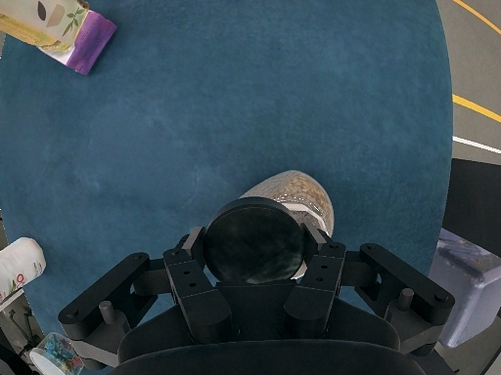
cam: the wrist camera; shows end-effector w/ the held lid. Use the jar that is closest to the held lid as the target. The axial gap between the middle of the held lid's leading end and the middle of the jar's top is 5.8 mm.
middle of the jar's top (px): (291,246)
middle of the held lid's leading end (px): (253,241)
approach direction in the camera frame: [-0.04, -0.18, 0.98]
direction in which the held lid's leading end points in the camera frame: [-0.01, -0.28, 0.96]
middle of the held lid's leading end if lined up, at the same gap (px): (293,249)
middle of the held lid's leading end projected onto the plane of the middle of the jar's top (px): (253,238)
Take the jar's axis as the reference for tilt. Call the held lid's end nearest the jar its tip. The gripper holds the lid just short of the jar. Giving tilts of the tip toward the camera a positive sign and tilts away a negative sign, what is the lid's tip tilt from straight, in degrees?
+5°
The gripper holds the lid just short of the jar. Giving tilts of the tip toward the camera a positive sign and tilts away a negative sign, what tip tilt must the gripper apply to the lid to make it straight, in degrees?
-5°
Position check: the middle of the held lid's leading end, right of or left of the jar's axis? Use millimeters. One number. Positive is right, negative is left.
-23.2
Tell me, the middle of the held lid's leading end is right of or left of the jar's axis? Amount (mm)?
left, 23.2 mm
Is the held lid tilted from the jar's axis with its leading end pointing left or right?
right
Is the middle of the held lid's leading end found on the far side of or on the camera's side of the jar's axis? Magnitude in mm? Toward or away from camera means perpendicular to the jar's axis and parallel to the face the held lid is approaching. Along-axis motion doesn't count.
camera's side, 14.4 mm
